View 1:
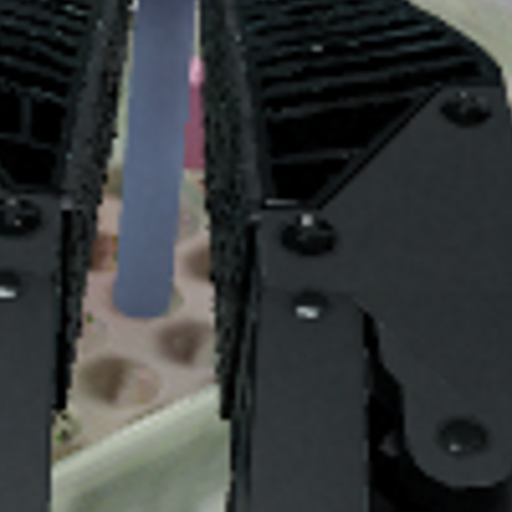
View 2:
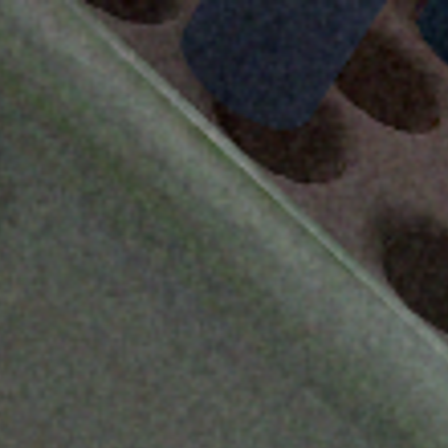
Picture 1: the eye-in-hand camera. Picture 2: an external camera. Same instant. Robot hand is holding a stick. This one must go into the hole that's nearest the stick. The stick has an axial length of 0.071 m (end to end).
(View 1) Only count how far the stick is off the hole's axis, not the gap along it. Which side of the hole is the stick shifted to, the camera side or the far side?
The camera side, 2.7 mm.
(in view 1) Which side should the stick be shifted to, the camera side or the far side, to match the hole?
The far side, 2.7 mm.
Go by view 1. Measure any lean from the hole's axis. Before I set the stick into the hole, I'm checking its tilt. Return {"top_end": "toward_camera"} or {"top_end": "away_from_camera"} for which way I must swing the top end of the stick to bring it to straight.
{"top_end": "toward_camera"}
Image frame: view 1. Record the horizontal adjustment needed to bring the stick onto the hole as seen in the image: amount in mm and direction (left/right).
1.8 mm right
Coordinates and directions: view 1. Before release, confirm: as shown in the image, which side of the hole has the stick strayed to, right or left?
Left
